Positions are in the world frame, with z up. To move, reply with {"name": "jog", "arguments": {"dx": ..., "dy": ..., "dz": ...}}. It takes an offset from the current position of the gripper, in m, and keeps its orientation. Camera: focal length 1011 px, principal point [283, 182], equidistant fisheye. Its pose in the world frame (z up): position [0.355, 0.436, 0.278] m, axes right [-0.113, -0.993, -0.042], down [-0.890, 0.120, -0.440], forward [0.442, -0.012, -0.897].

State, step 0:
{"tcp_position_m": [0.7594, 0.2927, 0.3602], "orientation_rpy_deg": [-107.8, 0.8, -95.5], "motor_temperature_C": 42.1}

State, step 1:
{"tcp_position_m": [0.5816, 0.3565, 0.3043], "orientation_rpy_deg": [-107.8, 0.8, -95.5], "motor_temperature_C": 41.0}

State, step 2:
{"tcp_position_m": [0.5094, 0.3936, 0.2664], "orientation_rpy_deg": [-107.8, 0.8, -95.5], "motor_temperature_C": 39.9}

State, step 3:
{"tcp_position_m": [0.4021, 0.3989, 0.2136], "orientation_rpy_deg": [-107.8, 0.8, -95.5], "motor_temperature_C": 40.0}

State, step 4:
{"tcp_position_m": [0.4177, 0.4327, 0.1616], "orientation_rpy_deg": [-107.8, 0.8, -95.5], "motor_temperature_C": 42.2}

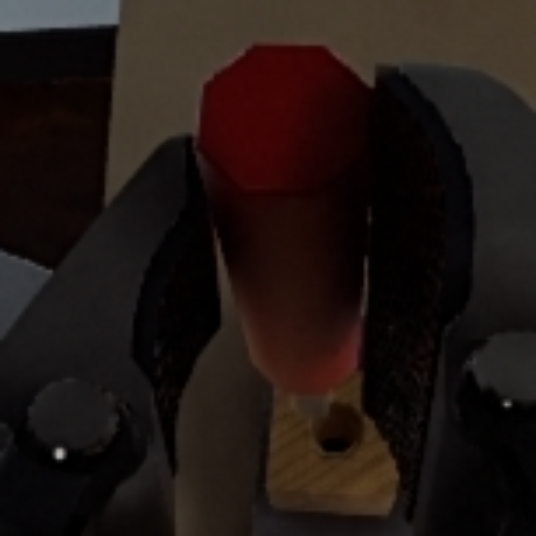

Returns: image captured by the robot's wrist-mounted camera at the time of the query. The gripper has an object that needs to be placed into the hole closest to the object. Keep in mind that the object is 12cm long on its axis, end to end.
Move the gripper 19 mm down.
{"name": "jog", "arguments": {"dx": 0.0000, "dy": 0.0000, "dz": -0.0190}}
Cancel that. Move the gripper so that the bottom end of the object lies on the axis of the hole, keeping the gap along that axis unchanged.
{"name": "jog", "arguments": {"dx": -0.0021, "dy": -0.0051, "dz": 0.0000}}
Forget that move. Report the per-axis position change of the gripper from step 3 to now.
[0.0156, 0.0338, -0.0520]
